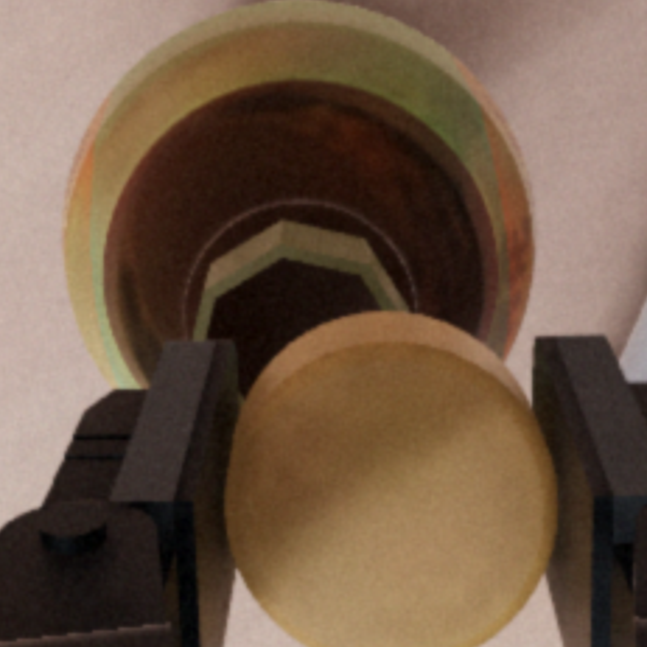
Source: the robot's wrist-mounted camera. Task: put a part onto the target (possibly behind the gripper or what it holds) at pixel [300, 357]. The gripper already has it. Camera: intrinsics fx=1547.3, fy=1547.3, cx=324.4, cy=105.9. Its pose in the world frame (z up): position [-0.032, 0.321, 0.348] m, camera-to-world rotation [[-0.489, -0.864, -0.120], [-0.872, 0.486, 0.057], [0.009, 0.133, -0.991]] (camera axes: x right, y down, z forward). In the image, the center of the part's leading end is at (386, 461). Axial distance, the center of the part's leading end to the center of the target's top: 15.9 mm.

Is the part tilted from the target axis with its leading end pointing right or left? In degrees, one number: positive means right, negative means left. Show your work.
Leading end at (386, 461)
10 mm back along its center line: (388, 491)
If it were straight, that would be at (391, 499)
The difference has a component of 2.3 px left
At about 10.67 px/mm, that's 2.3 / 10.67 = 0.2 mm
Its tail end leans asin(0.2 / 10) = 1° that way, so its leading end points right
Final answer: 1
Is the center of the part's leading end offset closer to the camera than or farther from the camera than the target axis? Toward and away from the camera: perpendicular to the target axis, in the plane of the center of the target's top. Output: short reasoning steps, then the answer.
Leading end at (386, 461), target at (300, 357)
Gap along the axis ≈ 15.9 mm
Pushed straight on, it lands at (379, 409)
Its miss has a component of 56.6 px farther from the camera
Scale that way ≈ 8.79 px/mm
Offset = 56.6 / 8.79 = 6.4 mm
Final answer: farther
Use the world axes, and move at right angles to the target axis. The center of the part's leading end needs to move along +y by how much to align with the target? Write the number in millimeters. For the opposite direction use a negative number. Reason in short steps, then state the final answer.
Move right ≈ -8.3 mm, along [-0.44, -0.90, 0.00]
Move farther from the camera ≈ -6.4 mm, along [-0.90, 0.44, 0.00]
y: -8.3 × -0.9 + -6.4 × 0.44 = 4.7 mm
Final answer: 4.7
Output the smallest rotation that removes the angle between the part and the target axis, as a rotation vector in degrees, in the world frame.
[-1, -5, 0]
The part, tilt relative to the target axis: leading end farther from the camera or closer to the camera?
farther
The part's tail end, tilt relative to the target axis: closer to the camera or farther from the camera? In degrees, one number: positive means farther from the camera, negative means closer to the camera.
-5
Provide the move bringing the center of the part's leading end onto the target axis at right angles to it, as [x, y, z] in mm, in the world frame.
[9.4, 4.7, 0.0]
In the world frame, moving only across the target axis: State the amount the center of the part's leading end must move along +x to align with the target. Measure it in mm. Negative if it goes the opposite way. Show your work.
Move right ≈ -8.3 mm, along [-0.44, -0.90, 0.00]
Move farther from the camera ≈ -6.4 mm, along [-0.90, 0.44, 0.00]
x: -8.3 × -0.44 + -6.4 × -0.9 = 9.4 mm
Final answer: 9.4
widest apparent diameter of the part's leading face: 309 px
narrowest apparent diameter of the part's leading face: 302 px
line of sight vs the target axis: 17°
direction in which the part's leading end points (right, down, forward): [0.02, -0.06, 1.00]
